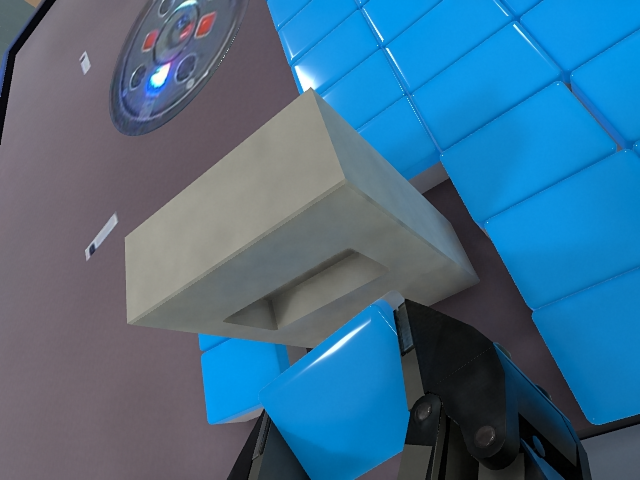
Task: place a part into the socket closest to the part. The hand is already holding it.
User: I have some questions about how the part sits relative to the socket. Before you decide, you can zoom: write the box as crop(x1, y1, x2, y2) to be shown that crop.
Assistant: crop(90, 130, 430, 470)
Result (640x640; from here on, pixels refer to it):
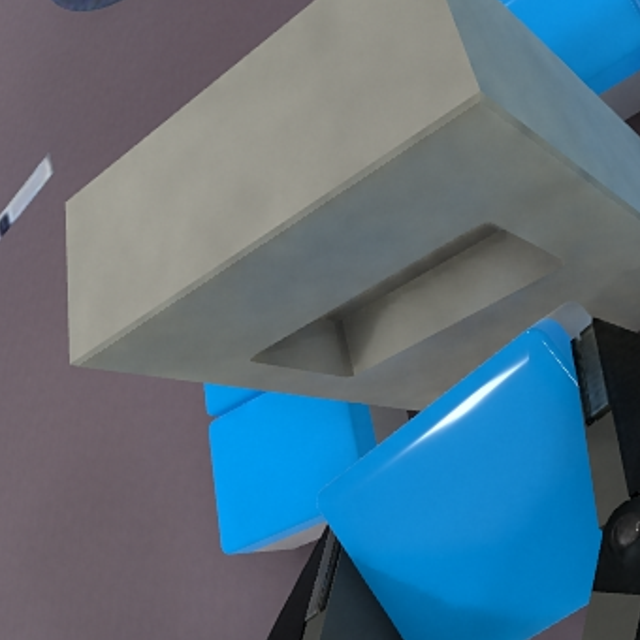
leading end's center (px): x=445, y=394
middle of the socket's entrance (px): x=407, y=311
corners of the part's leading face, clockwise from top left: x=308, y=499, x=534, y=323, x=574, y=295, x=380, y=446
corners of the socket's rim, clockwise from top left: x=244, y=360, x=486, y=220, x=569, y=263, x=349, y=378
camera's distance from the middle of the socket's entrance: 13.9 cm
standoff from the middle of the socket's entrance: 15.2 mm
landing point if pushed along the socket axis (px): x=423, y=315
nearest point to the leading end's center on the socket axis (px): x=428, y=392
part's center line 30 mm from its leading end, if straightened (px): x=496, y=580
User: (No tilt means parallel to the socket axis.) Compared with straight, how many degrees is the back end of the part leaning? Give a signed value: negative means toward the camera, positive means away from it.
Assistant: +15°
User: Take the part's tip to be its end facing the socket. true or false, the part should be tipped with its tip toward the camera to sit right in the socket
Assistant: false
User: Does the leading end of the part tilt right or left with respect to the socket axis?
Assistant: left
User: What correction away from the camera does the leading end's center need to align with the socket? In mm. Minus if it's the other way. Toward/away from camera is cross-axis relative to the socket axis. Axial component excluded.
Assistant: -3.6
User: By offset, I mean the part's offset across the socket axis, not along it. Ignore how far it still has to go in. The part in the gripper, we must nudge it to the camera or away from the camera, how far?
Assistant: To the camera, 3.6 mm.
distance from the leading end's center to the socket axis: 4.5 mm
